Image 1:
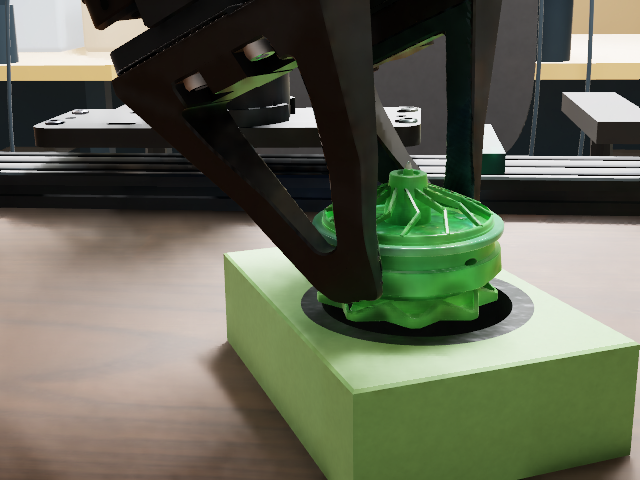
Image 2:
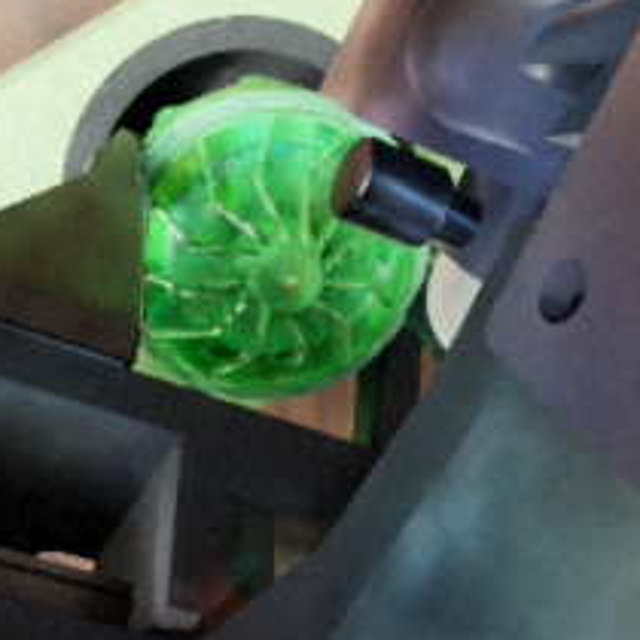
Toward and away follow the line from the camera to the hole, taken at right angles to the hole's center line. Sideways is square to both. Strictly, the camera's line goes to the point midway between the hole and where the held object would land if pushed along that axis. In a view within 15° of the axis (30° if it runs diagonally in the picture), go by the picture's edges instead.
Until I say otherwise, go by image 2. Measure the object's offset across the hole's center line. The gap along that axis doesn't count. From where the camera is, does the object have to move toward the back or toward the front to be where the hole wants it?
front
